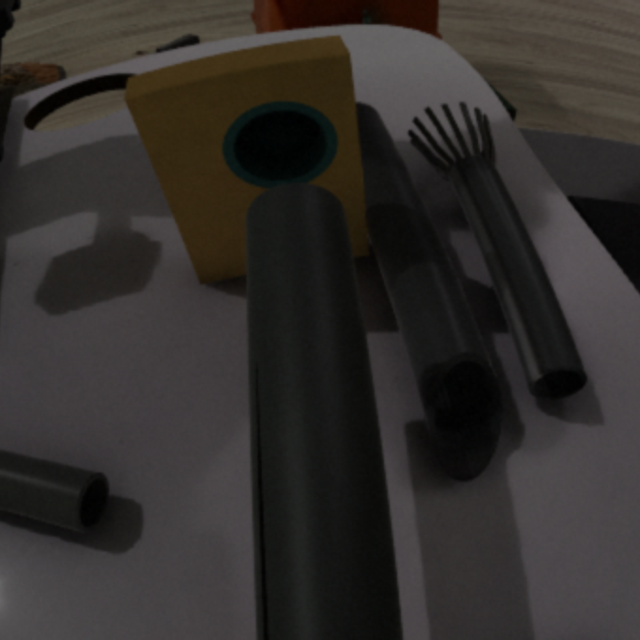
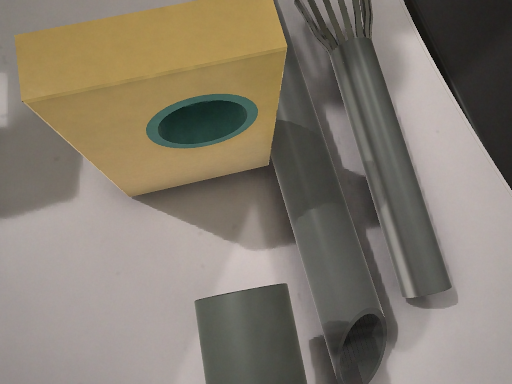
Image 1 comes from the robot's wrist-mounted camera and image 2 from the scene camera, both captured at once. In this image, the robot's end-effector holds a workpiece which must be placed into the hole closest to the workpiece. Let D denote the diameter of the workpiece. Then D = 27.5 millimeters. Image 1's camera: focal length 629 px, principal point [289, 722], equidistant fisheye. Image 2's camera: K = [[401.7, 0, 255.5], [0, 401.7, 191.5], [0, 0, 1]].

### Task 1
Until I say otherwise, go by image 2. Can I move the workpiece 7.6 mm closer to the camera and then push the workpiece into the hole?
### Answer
No. That move goes the wrong way. Swing the workpiece's rear end 3 degrees right, pivoting on its leading end. Move the workpiece 7.6 mm farther from the camera. Then guide it straight in.
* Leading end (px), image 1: [295, 219]
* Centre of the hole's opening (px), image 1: [280, 146]
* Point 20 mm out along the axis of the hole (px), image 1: [286, 173]
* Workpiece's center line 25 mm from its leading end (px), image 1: [300, 274]
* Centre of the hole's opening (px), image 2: [203, 124]
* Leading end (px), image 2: [241, 291]
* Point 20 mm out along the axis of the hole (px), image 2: [215, 177]
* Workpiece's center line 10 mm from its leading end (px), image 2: [247, 327]
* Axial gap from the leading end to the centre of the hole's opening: 58.6 mm
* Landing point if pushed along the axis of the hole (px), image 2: [199, 114]
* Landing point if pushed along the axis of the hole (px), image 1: [275, 130]

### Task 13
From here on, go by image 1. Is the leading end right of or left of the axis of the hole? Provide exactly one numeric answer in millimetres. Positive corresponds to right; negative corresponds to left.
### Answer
-0.4
